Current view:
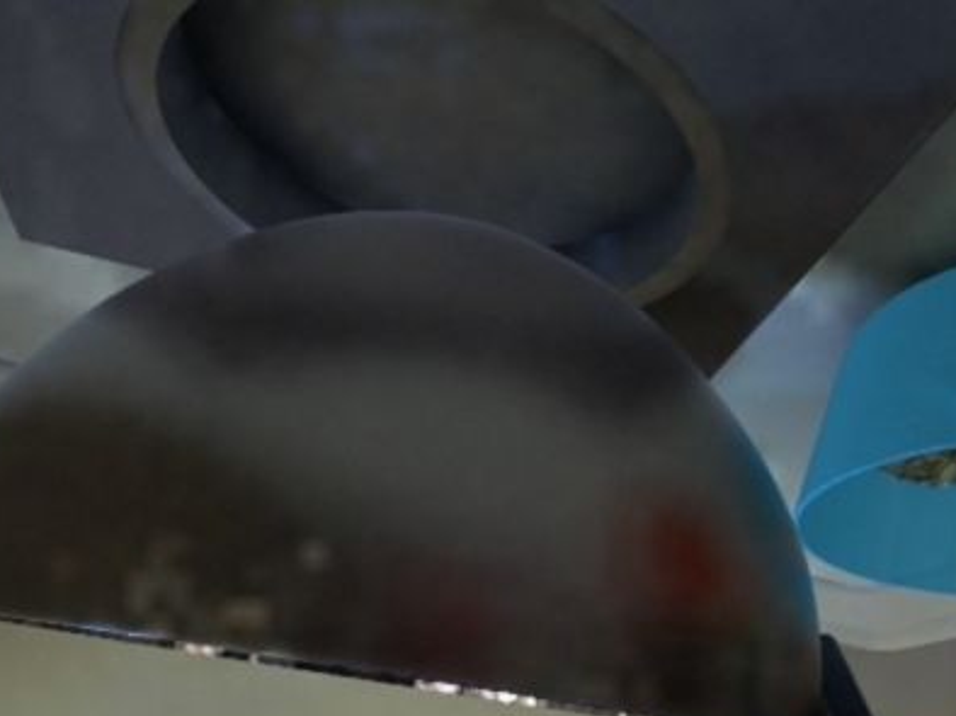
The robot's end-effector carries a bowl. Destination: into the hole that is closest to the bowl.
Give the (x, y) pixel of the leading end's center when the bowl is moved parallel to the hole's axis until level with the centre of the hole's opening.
[482, 188]
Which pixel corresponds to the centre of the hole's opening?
[436, 176]
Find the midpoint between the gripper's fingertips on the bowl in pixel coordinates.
[772, 688]
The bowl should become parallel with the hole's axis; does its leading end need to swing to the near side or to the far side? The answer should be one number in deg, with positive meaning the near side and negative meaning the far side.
-8.1
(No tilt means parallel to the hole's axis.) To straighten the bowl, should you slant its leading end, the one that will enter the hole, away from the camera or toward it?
away
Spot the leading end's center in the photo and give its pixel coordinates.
[468, 268]
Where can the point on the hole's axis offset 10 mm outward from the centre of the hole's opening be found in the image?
[425, 233]
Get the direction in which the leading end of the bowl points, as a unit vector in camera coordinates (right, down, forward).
[0.16, -0.98, 0.14]
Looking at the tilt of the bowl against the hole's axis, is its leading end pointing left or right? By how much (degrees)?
right, 1.0°
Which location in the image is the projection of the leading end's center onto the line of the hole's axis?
[421, 257]
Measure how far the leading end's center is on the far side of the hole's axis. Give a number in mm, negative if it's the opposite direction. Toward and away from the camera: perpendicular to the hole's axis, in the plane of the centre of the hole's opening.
0.1
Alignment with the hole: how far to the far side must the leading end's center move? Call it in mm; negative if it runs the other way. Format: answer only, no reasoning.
-0.1
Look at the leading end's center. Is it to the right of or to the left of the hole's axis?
right
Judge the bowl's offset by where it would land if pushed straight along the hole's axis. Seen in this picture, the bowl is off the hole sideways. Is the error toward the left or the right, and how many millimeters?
Toward the right, 7.1 mm
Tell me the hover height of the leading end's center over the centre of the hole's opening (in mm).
14.0 mm
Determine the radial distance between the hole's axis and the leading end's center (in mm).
7.1 mm
